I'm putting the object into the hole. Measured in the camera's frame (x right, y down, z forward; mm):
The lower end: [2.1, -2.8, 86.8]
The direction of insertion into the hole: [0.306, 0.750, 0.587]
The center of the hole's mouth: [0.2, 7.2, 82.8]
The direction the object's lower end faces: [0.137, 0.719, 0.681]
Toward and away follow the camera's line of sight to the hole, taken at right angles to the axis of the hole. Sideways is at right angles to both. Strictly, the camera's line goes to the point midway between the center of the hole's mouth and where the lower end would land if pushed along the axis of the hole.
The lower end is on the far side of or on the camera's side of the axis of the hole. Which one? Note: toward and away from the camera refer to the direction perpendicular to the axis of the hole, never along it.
Far side
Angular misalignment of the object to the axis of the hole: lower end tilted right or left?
Left
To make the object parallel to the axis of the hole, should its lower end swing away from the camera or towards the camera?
Towards
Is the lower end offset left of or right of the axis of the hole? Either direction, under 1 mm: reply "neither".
Right
